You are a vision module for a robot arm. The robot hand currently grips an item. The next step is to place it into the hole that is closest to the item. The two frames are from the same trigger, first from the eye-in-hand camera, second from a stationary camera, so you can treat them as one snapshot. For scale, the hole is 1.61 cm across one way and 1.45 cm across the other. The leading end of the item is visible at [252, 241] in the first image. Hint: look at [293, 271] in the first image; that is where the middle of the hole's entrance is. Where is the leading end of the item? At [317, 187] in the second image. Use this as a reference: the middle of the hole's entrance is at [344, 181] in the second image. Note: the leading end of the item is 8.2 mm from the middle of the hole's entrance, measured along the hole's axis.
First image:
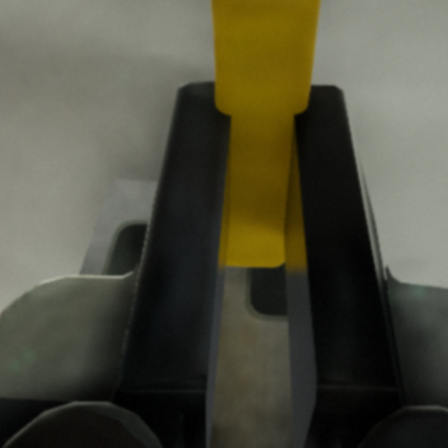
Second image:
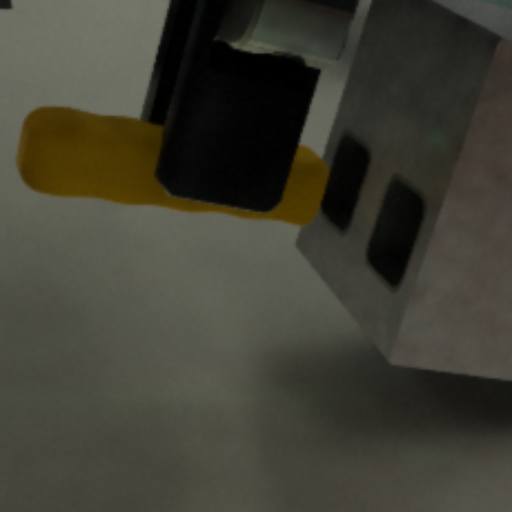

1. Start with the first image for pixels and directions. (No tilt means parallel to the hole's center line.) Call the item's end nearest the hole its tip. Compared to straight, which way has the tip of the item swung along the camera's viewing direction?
Toward the camera
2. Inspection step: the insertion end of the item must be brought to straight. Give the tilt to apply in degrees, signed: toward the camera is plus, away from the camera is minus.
-2.2°
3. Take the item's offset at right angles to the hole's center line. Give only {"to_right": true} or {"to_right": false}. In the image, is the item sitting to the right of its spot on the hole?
{"to_right": false}
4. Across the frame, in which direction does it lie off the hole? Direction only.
left
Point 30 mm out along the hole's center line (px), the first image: [313, 148]
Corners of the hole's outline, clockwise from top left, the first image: [253, 229], [332, 234], [340, 319], [249, 314]
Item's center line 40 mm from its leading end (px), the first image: [261, 23]
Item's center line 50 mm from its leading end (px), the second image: [36, 147]
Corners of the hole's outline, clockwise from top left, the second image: [343, 129], [371, 154], [345, 236], [318, 207]
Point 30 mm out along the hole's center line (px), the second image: [191, 152]
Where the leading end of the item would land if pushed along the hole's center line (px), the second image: [358, 195]
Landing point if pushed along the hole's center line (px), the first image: [250, 269]
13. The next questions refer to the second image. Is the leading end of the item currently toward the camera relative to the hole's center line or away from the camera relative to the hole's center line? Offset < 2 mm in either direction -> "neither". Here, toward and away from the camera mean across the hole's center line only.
Toward
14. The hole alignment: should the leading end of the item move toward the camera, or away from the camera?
Away
